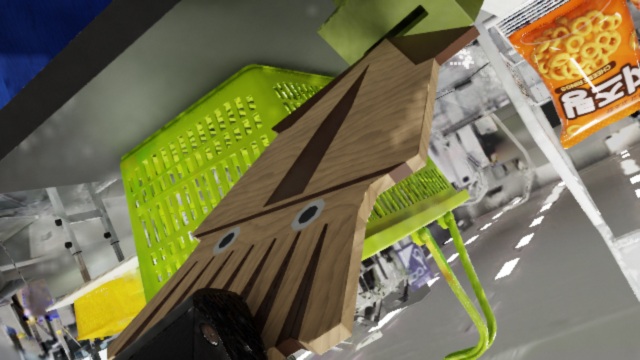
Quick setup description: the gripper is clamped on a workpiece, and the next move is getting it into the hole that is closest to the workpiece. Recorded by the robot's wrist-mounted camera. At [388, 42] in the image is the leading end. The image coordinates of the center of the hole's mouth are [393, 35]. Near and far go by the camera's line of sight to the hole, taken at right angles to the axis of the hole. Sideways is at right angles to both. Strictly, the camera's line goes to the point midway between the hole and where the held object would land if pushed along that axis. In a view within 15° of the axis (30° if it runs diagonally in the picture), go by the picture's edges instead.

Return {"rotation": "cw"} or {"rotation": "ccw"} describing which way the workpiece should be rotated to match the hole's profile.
{"rotation": "ccw"}
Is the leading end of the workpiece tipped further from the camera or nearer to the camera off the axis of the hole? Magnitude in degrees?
Nearer, 2°
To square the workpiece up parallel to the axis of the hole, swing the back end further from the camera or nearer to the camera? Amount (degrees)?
Nearer, 2°
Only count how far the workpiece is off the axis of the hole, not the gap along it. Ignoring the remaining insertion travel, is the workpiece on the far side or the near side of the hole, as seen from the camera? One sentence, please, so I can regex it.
It is on the far side.
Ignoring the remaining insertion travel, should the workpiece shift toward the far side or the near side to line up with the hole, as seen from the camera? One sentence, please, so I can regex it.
It should shift toward the near side.
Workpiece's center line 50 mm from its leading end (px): [355, 94]
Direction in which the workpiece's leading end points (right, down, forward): [0.39, -0.66, 0.64]
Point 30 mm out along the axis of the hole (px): [375, 63]
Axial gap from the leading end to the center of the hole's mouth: 2 mm
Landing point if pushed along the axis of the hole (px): [389, 40]
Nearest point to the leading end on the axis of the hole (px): [392, 37]
